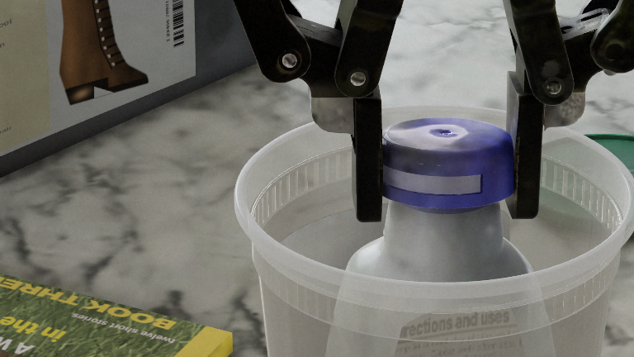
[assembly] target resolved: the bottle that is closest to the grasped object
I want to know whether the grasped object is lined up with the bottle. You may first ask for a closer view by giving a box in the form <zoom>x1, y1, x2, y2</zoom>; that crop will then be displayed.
<zoom>390, 60, 600, 270</zoom>
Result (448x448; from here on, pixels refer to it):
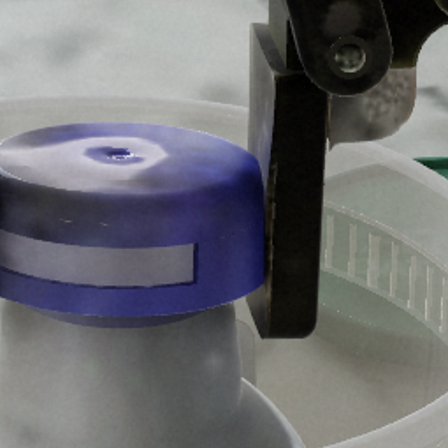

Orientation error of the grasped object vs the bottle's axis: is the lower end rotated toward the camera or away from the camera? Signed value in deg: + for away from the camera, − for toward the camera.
-9

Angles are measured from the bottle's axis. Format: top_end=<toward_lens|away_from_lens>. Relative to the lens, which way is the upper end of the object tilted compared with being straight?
top_end=away_from_lens

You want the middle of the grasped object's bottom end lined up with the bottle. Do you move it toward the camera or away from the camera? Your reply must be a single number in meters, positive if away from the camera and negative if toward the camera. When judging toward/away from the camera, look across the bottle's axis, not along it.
0.005

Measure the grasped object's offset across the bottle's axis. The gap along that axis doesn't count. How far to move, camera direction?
5 mm away from the camera.

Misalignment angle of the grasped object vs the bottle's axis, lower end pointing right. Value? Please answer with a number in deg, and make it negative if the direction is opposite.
0

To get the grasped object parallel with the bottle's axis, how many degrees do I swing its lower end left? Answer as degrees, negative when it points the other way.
0

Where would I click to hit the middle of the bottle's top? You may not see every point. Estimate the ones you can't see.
[117, 276]

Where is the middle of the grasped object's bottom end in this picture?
[116, 268]

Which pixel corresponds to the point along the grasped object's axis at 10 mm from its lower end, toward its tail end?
[118, 196]

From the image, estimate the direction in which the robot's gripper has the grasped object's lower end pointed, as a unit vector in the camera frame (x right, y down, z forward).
[0.00, 0.95, 0.31]

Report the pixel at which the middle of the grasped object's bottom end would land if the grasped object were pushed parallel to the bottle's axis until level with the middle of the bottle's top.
[116, 293]
